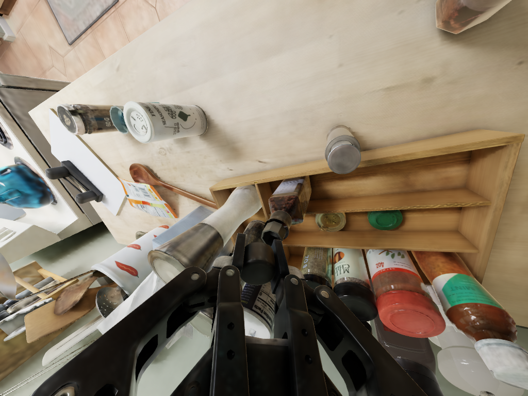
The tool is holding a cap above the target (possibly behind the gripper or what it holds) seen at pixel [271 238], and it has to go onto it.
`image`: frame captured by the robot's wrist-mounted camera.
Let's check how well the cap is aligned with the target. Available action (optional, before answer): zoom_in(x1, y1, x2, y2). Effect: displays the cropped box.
zoom_in(230, 210, 330, 310)
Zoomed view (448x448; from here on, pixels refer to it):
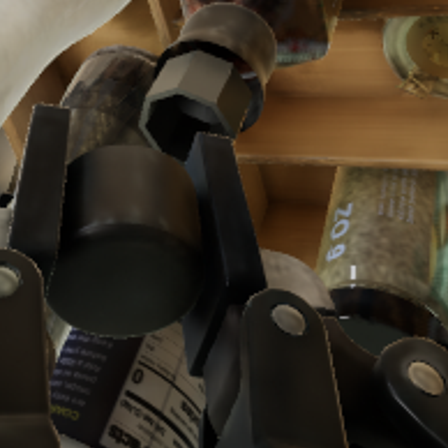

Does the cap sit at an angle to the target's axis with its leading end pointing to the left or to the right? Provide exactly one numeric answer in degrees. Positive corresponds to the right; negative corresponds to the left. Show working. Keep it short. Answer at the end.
Leading end at (123, 199)
10 mm back along its center line: (123, 244)
If it were straight, that would be at (100, 241)
The difference has a component of 21.5 px to the right
At about 5.87 px/mm, that's 21.5 / 5.87 = 3.7 mm
Its tail end leans asin(3.7 / 10) = 22° that way, so its leading end points to the left
So: -22

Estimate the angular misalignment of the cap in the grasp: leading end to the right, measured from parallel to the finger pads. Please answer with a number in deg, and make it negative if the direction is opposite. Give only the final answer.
0

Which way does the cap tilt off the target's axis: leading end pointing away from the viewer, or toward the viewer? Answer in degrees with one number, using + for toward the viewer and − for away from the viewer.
-8

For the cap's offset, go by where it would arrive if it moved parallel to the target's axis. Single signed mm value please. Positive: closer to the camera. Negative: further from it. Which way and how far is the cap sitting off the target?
1.7

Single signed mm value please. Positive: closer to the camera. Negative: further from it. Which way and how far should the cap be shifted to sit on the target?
-1.7

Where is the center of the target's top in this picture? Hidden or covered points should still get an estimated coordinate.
(185, 130)

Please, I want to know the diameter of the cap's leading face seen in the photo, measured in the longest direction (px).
145

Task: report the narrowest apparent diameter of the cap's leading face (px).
105

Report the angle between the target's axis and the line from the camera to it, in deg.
45

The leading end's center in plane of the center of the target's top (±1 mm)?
no

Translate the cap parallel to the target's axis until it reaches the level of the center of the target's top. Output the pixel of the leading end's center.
(169, 114)

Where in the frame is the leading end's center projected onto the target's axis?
(142, 217)
